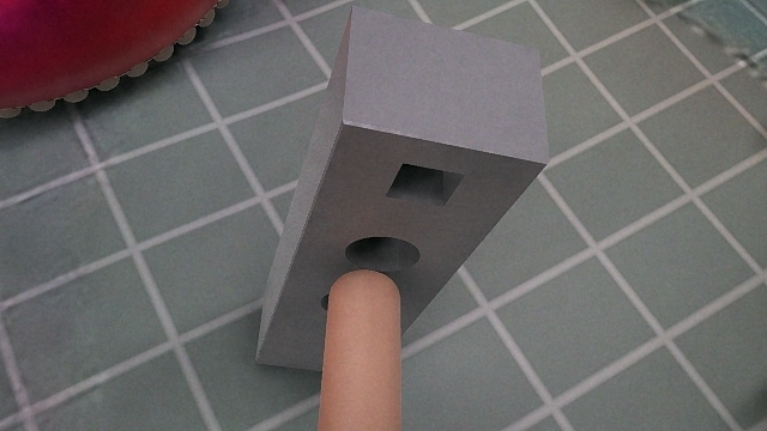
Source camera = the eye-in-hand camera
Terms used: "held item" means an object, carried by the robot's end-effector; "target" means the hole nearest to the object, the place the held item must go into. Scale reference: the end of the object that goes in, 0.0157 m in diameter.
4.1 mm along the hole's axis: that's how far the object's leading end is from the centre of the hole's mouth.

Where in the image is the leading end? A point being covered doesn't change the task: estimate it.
x=365, y=286

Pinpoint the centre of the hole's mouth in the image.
x=382, y=254

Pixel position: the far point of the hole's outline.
x=381, y=271

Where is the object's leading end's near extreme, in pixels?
x=365, y=264

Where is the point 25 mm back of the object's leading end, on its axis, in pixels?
x=361, y=381

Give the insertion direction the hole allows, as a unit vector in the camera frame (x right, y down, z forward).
[0.04, -0.86, 0.51]

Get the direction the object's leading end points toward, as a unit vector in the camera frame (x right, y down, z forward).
[0.01, -0.67, 0.74]

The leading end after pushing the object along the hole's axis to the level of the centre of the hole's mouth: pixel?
x=366, y=269

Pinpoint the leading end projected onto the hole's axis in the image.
x=381, y=271

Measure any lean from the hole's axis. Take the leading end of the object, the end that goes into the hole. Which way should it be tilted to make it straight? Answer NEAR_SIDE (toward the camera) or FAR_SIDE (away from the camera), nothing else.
NEAR_SIDE

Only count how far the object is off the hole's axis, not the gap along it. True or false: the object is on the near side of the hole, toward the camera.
False

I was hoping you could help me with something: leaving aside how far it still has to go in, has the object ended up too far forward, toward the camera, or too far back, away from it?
back

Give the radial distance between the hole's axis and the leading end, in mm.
9 mm
